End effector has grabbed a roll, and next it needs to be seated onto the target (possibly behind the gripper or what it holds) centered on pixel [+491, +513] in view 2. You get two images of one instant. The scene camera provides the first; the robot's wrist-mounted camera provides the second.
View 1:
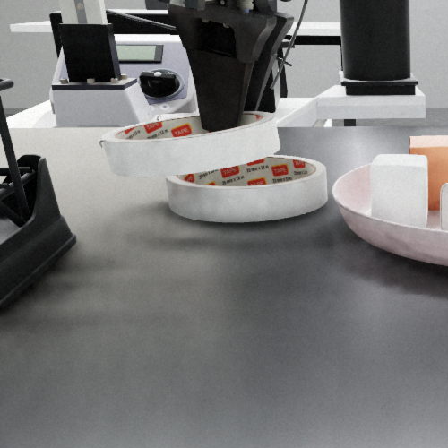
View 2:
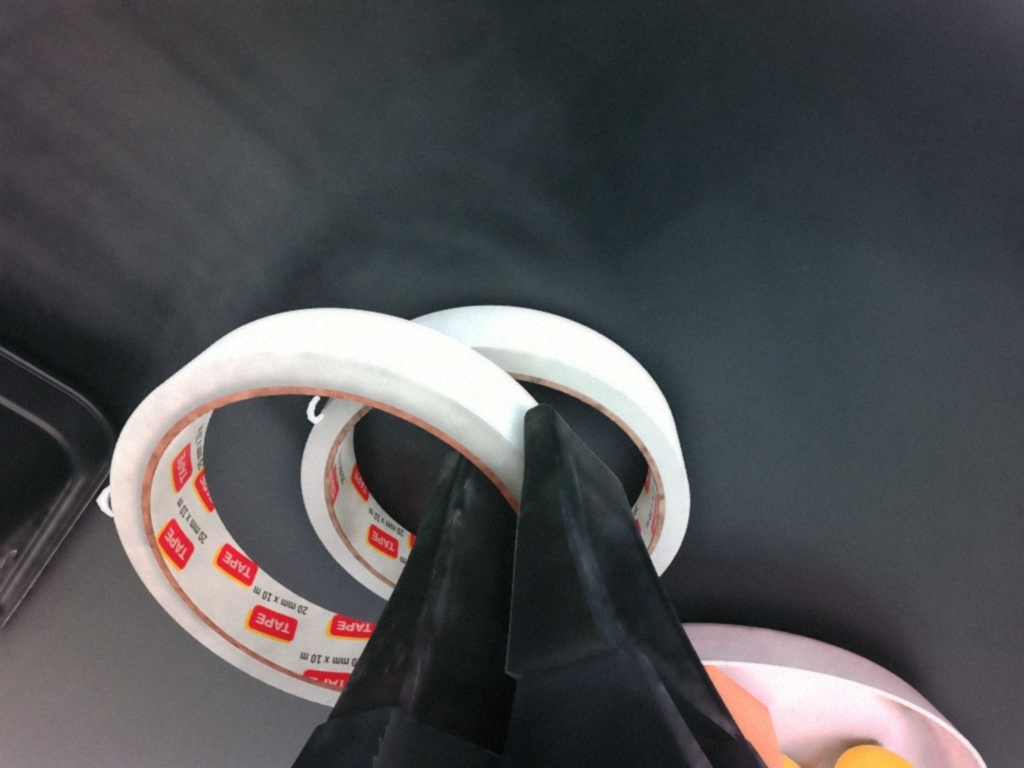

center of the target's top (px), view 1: (247, 169)
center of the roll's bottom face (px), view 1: (198, 157)
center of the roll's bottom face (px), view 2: (371, 505)
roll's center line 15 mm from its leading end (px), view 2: (345, 555)
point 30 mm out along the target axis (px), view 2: (475, 625)
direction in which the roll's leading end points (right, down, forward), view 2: [0.15, -0.48, 0.86]
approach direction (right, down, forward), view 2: [0.08, -0.55, 0.83]
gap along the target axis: 9 mm
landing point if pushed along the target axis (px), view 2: (382, 476)
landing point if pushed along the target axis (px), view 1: (200, 173)

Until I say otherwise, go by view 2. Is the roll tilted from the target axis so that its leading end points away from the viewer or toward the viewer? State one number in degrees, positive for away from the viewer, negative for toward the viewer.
+3

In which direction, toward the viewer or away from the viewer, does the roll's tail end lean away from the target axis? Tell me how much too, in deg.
3° toward

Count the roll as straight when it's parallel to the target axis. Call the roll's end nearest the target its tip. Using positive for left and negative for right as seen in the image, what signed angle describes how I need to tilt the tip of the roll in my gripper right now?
5°

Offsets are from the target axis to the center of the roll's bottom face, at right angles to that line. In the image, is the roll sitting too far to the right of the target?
No

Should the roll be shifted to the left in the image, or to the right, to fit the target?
It should be shifted to the right.

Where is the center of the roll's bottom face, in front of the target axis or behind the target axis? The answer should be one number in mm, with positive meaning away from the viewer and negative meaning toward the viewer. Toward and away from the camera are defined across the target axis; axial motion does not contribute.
-4

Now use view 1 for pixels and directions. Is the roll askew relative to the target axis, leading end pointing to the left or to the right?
right
